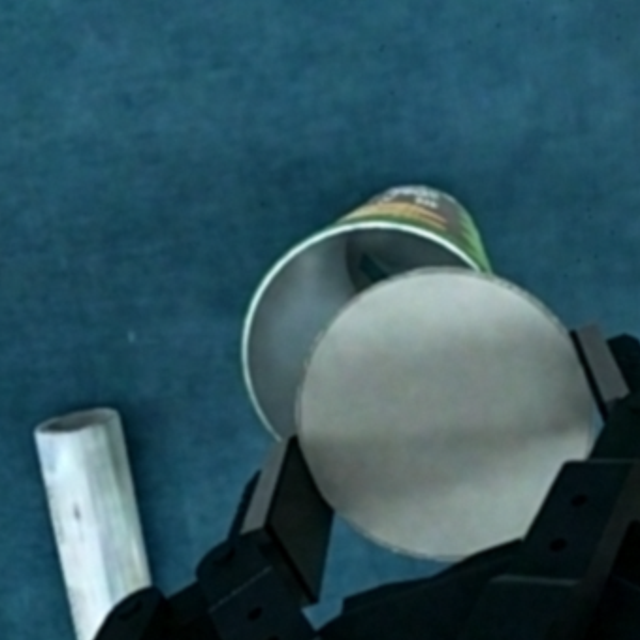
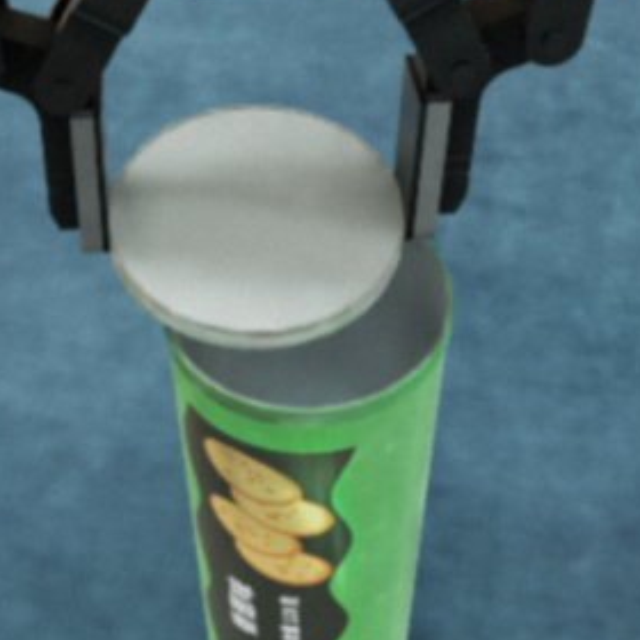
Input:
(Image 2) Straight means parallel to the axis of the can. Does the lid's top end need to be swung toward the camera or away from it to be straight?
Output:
The top end needs to be swung away from the camera.
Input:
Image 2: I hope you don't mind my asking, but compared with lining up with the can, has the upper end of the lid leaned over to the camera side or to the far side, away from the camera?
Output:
Camera side
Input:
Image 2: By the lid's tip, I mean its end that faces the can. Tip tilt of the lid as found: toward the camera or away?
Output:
As found, the tip is tilted 5° away from the camera.
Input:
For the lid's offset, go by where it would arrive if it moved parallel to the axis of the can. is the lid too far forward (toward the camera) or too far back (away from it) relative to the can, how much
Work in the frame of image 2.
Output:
too far back, 16 mm
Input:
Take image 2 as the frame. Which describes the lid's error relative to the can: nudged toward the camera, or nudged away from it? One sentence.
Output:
It's nudged away from the camera.
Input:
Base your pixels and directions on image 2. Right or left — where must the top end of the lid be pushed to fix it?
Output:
It must be pushed to the left.
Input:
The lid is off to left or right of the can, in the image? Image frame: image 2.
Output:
Left
